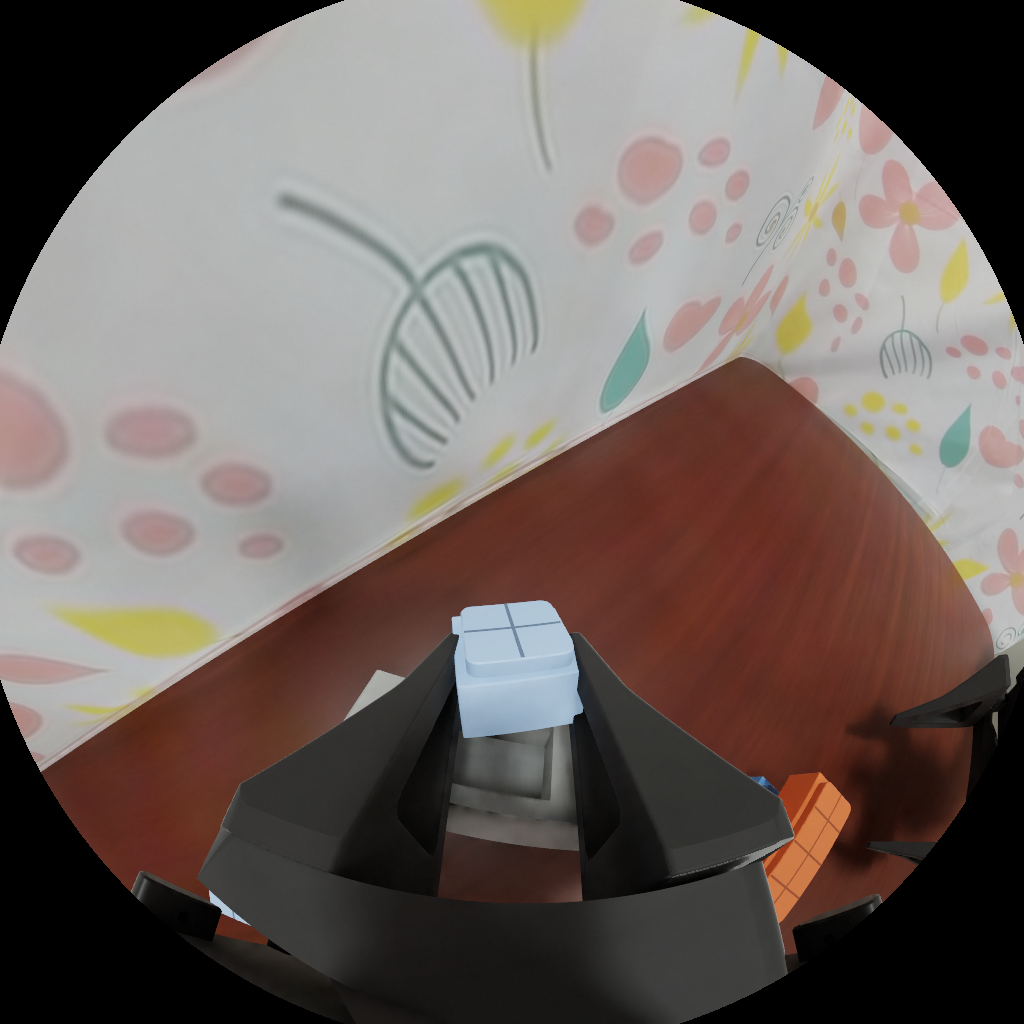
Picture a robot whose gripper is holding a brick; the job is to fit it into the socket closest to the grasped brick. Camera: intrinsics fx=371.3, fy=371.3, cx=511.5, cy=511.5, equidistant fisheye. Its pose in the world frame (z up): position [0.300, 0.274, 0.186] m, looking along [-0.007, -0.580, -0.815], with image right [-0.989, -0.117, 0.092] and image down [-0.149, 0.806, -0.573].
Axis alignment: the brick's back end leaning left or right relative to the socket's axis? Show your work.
Leading end at (513,692)
20 mm back along its center line: (513,639)
If it were straight, that would be at (525,640)
The difference has a component of 12.7 px left
At about 3.76 px/mm, that's 12.7 / 3.76 = 3.4 mm
Its back end leans asin(3.4 / 20) = 10° that way, so its leading end points right
So: Left
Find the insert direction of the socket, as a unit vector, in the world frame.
[0.02, 0.62, -0.78]
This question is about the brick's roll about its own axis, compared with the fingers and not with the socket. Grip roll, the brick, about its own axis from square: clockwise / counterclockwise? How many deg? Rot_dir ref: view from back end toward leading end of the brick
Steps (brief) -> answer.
Across its leading end, its midline runs from (459,698) to (565,685)
Square in the fingers, that would run from (459,690) to (567,692)
So it's rolled about 12° counterclockwise
So: 12° counterclockwise
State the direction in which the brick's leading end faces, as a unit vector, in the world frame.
[-0.15, 0.61, -0.78]
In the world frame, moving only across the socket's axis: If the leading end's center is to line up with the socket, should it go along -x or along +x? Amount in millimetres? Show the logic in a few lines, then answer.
Move right ≈ 0.8 mm, along [-0.99, 0.12, 0.07]
Move to the far side ≈ -6.8 mm, along [-0.13, -0.78, -0.62]
x: 0.8 × -0.99 + -6.8 × -0.13 = 0.1 mm
So: 0.1 mm +x
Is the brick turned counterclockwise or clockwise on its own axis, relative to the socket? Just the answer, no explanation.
Counterclockwise
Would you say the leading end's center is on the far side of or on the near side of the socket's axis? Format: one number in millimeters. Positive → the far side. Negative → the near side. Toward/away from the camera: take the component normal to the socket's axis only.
6.8
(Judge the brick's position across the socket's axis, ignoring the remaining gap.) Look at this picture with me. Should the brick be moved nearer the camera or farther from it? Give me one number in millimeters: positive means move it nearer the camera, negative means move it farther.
+6.8 mm
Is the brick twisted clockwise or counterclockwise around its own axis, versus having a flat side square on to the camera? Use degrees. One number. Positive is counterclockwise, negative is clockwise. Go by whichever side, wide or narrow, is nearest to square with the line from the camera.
10
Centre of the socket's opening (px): (501,750)
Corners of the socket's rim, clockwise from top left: (461,705), (553,723), (550,800), (437,779)
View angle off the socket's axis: 37°
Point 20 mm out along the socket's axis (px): (511,710)
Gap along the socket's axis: 20.7 mm
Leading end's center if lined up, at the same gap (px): (512,709)
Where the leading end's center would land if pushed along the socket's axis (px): (502,735)
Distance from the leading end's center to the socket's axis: 6.9 mm
